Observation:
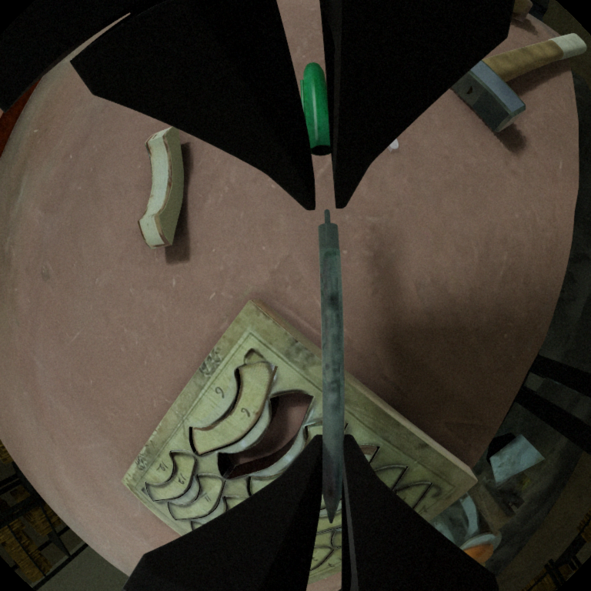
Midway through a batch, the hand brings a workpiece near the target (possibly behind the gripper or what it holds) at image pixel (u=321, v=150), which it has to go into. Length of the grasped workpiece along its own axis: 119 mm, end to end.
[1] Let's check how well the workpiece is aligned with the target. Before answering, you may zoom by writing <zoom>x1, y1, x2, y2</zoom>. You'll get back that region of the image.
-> <zoom>210, 80, 430, 300</zoom>
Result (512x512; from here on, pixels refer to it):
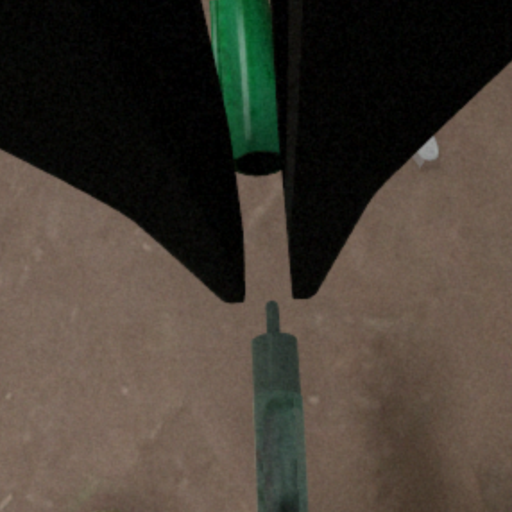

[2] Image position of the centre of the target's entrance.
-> [259, 163]

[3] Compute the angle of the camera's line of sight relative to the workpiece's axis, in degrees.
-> 63°

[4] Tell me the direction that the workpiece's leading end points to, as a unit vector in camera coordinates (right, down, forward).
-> [-0.02, -0.99, 0.16]

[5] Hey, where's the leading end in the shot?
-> [271, 301]

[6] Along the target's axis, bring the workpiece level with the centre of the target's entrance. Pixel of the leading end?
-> [262, 184]

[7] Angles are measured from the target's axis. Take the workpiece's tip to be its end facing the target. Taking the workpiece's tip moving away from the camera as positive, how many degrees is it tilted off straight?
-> 11°

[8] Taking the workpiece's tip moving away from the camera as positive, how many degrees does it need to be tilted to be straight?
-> -11°

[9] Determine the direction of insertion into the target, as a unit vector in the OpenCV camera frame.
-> [-0.04, -1.00, -0.02]

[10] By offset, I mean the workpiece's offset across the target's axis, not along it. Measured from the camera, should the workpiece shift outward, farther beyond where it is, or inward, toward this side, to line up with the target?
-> Inward
